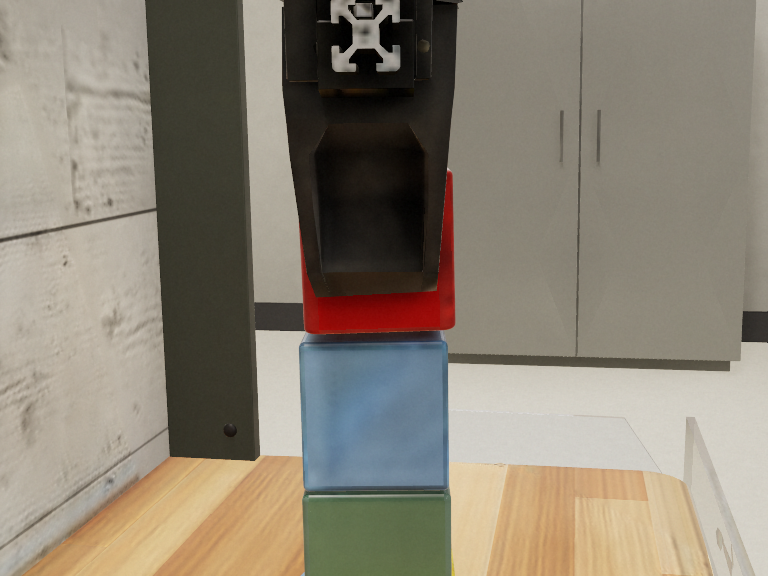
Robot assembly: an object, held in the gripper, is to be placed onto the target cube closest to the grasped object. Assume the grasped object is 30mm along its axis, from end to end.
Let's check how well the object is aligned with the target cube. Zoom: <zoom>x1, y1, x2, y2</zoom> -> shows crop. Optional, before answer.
<zoom>240, 180, 510, 450</zoom>
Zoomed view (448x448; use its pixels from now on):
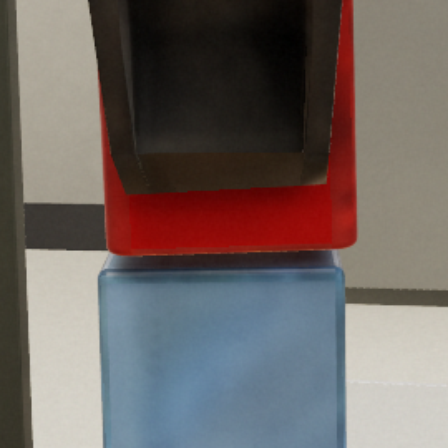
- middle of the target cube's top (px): (223, 244)
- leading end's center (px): (233, 226)
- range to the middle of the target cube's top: 20.0 cm
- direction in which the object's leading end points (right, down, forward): [0.03, 0.98, 0.19]
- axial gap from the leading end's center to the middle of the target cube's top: 2.7 mm
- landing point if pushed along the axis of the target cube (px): (233, 248)
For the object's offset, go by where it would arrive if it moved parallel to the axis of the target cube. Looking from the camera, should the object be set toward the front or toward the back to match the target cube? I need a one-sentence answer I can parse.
It should be set toward the back.
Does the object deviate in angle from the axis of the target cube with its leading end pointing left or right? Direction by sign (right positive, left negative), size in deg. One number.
1
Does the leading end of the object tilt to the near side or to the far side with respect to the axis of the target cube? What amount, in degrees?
1° to the far side
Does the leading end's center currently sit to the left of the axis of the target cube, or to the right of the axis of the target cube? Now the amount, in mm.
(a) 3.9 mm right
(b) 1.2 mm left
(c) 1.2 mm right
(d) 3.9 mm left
c
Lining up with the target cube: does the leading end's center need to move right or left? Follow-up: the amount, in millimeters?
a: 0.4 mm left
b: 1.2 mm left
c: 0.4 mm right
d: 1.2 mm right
b
